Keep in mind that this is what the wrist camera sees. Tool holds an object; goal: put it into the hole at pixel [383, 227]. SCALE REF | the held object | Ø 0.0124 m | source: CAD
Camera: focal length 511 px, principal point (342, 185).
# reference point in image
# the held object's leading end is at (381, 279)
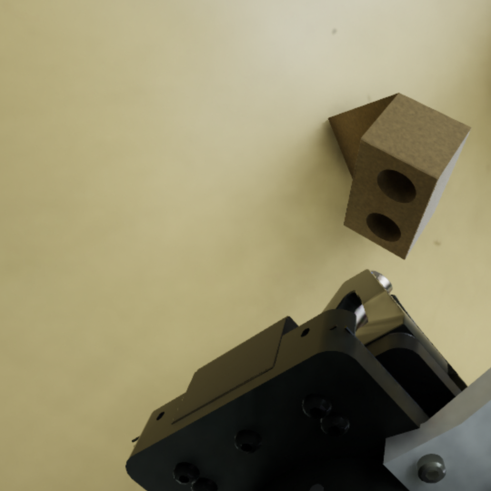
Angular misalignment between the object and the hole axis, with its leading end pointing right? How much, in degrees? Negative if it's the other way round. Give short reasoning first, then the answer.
Leading end at (381, 279)
10 mm back along its center line: (367, 298)
If it were straight, that would be at (369, 298)
The difference has a component of 1.8 px left
At about 2.47 px/mm, that's 1.8 / 2.47 = 0.7 mm
Its tail end leans asin(0.7 / 10) = 4° that way, so its leading end points right
So: 4

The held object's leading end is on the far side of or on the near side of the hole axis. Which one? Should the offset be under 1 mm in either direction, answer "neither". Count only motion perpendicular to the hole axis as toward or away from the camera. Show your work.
Leading end at (381, 279), hole at (383, 227)
Gap along the axis ≈ 19.2 mm
Pushed straight in, it lands at (401, 247)
Its miss has a component of 6.4 px to the far side
Scale that way ≈ 1.25 px/mm
Offset = 6.4 / 1.25 = 5.1 mm
So: far side

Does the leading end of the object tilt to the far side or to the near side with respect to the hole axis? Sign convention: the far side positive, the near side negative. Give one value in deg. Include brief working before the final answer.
If it were straight, the object would be seen about 61° from end-on
It's seen about 69° from end-on
Its tail end leans 69 - 61 = 8° to the far side, so its leading end points to the near side
So: -8
